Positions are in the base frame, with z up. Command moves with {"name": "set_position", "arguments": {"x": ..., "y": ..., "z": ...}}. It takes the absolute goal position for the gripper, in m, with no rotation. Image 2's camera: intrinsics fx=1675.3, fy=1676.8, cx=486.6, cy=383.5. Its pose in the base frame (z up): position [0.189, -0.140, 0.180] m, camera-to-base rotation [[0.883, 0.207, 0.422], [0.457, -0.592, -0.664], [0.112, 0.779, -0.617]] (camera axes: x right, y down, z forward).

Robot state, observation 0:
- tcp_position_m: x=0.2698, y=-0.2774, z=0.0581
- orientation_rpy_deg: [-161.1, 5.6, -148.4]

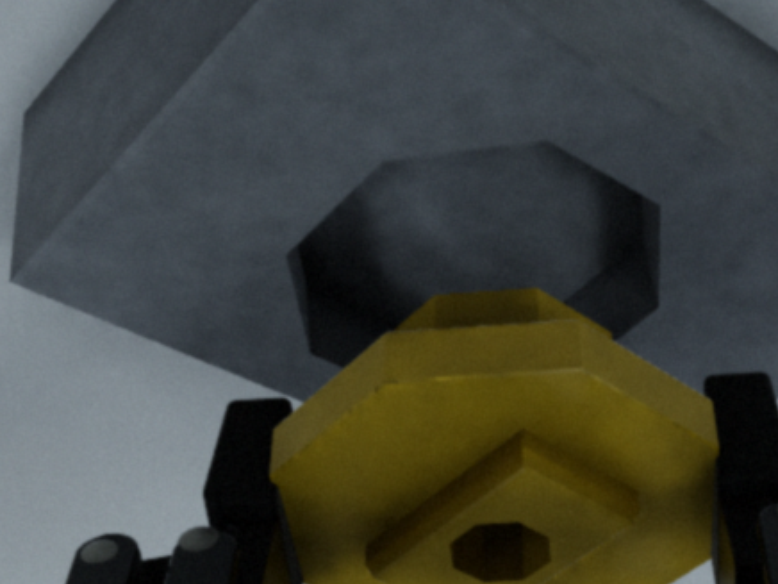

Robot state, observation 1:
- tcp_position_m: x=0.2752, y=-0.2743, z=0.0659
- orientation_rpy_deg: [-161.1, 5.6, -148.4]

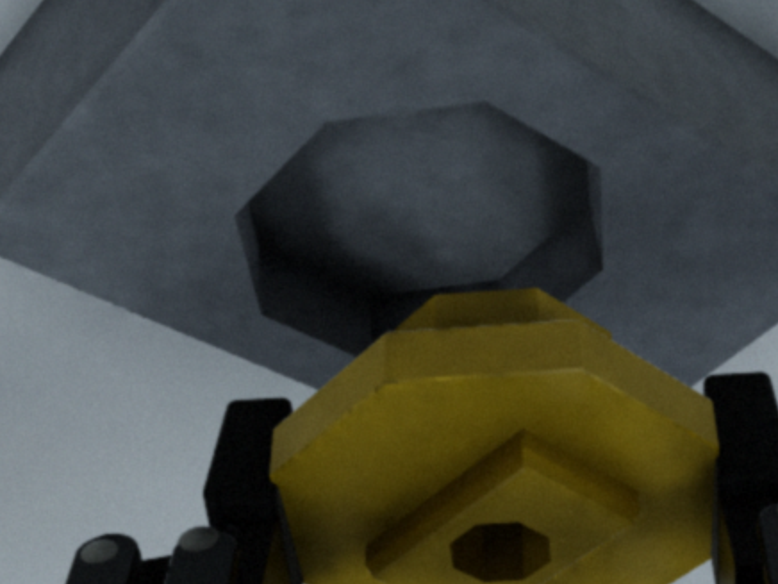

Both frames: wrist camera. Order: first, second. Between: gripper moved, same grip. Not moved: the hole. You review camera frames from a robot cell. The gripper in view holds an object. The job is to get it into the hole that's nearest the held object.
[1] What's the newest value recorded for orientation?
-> [-161.1, 5.6, -148.4]
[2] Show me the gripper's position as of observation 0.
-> x=0.2698, y=-0.2774, z=0.0581
